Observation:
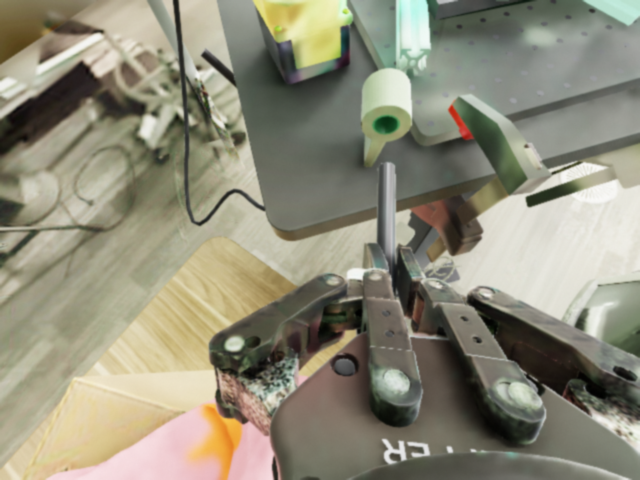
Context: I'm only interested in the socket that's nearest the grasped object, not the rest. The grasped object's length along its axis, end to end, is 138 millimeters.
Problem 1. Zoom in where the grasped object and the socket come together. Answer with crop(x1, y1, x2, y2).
crop(320, 110, 450, 240)
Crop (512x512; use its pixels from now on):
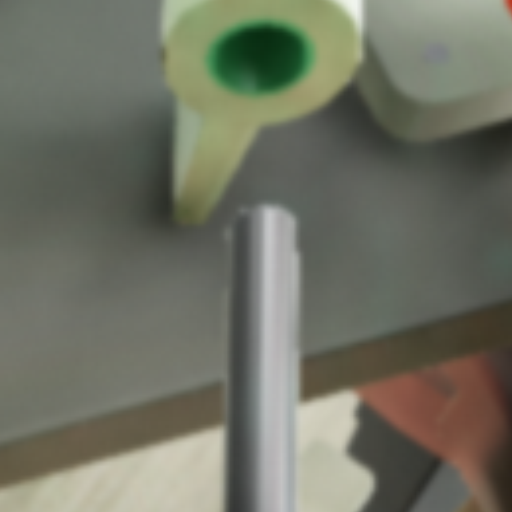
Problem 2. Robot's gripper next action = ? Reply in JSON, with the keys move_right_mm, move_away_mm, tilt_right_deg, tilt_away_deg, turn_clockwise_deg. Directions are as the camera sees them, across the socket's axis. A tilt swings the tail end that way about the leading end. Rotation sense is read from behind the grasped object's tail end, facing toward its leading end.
{"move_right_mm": -0.2, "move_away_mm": 0.4, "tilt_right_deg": 0, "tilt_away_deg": 1, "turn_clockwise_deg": 0}
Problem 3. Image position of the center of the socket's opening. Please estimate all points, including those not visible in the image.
(260, 59)
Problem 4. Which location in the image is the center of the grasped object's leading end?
(261, 221)
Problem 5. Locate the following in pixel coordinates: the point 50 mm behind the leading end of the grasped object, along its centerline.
(261, 491)
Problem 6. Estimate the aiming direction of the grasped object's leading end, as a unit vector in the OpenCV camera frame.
[0.09, -0.91, 0.39]
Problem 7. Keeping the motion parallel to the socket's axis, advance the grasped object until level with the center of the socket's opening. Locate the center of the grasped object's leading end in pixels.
(261, 57)
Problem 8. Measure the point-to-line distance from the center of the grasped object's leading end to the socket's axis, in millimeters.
0.4 mm
